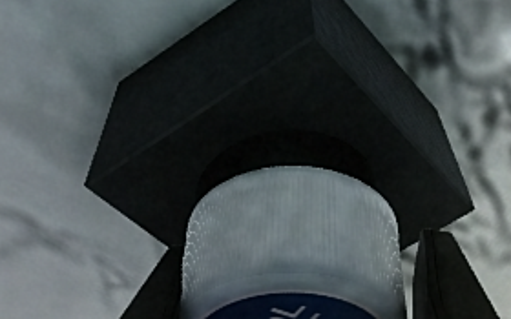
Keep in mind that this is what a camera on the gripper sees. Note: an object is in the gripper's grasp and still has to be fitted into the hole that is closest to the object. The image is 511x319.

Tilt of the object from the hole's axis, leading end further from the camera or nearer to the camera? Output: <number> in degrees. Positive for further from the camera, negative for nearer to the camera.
-5
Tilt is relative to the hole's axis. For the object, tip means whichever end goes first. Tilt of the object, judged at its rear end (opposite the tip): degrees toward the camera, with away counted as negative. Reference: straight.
-5°
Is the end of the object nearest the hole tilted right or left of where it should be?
right
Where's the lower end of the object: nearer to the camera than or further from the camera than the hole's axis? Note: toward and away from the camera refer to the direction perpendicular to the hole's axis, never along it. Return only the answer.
nearer
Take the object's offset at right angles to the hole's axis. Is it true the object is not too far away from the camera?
Yes
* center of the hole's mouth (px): (287, 200)
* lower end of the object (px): (293, 235)
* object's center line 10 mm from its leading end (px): (291, 304)
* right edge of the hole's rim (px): (377, 192)
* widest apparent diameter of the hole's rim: 183 px
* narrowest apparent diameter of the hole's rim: 130 px
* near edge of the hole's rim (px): (283, 130)
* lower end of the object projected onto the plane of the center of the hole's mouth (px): (289, 162)
